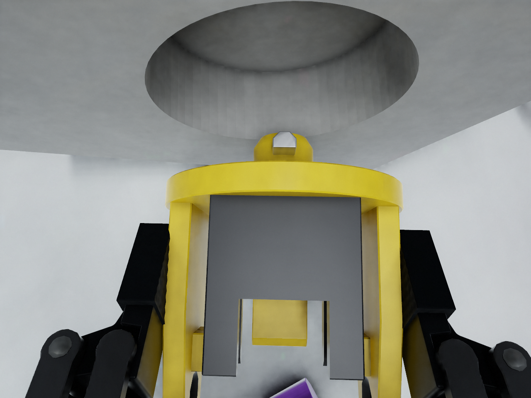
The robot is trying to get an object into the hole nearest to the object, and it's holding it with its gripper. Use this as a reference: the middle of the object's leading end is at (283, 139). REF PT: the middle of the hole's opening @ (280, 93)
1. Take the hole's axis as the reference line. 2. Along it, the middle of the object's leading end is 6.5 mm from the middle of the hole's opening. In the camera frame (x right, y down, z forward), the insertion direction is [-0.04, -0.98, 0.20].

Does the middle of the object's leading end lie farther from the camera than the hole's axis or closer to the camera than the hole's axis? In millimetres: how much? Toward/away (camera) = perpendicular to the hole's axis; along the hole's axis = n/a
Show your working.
Leading end at (283, 139), hole at (280, 93)
Gap along the axis ≈ 6.5 mm
Pushed straight in, it lands at (282, 117)
Its miss has a component of 24.2 px farther from the camera
Scale that way ≈ 1.7 px/mm
Offset = 24.2 / 1.7 = 14.2 mm
Answer: farther, 14.2 mm
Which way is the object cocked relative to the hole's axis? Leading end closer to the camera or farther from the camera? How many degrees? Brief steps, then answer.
If it were straight, the object would be seen about 70° from end-on
It's seen about 71° from end-on
Its back end leans 71 - 70 = 1° farther from the camera, so its leading end points closer to the camera
Answer: closer, 1 degree
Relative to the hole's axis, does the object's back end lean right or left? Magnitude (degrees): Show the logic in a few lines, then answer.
Leading end at (283, 139)
50 mm back along its center line: (280, 331)
If it were straight, that would be at (293, 332)
The difference has a component of 12.9 px left
At about 4.04 px/mm, that's 12.9 / 4.04 = 3.2 mm
Its back end leans asin(3.2 / 50) = 4° that way, so its leading end points right
Answer: left, 4 degrees
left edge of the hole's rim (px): (153, 101)
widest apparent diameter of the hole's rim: 274 px
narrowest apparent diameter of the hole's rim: 137 px
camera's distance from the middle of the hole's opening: 9.4 cm
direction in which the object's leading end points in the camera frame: [0.02, -0.99, 0.17]
